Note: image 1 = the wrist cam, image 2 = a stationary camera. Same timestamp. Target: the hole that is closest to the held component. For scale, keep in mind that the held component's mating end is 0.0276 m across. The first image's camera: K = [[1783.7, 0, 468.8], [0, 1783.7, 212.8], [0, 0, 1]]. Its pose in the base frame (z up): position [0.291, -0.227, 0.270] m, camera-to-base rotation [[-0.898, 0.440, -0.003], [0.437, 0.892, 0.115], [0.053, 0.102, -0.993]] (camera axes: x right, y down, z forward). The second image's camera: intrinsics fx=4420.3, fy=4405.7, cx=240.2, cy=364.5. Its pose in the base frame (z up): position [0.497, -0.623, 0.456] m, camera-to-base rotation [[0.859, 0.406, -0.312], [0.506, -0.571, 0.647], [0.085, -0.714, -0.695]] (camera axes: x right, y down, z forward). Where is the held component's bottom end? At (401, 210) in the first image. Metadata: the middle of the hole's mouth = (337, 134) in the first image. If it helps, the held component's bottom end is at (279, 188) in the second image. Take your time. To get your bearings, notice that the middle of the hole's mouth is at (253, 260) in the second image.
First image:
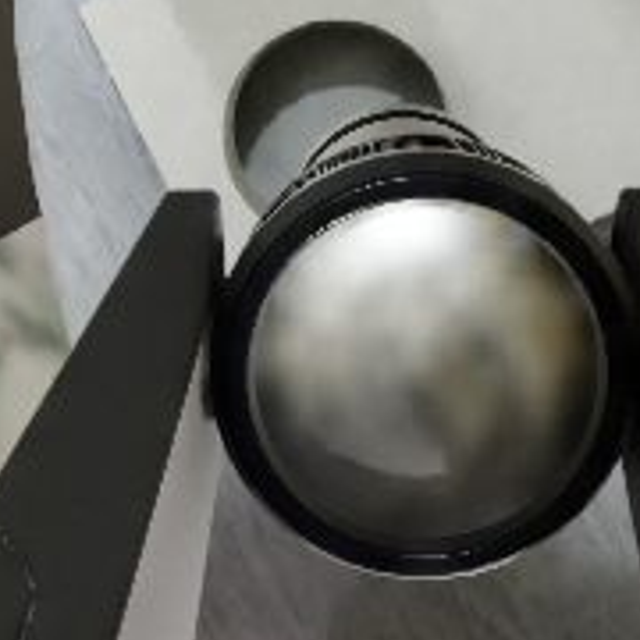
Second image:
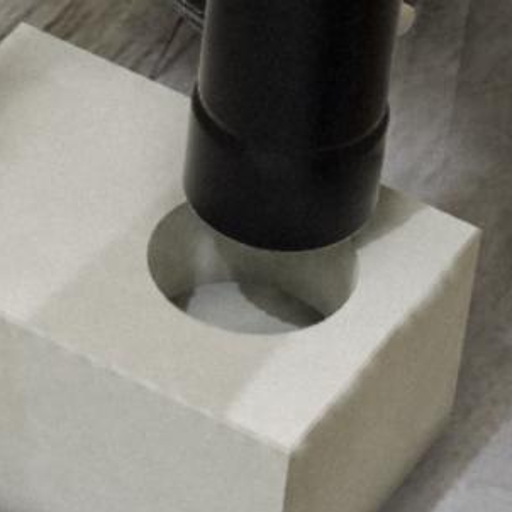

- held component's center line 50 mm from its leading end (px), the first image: (410, 266)
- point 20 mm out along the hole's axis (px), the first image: (333, 144)
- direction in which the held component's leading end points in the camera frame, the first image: [-0.06, -0.11, 0.99]
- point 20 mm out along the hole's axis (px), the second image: (265, 153)
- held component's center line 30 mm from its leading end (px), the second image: (301, 24)
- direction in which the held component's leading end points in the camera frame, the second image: [-0.09, 0.72, 0.69]
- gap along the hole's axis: 3 mm
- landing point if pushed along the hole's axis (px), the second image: (277, 203)
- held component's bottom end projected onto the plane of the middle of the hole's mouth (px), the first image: (401, 208)
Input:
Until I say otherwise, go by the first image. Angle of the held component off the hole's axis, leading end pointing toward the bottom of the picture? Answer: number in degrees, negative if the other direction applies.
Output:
-0.6
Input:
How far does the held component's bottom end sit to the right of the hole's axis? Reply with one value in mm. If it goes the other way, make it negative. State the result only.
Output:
8
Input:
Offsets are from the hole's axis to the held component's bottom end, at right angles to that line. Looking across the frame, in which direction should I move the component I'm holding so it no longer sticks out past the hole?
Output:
To the left.
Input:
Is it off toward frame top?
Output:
No
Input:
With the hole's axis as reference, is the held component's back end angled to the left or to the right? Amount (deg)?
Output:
right, 0.1 degrees
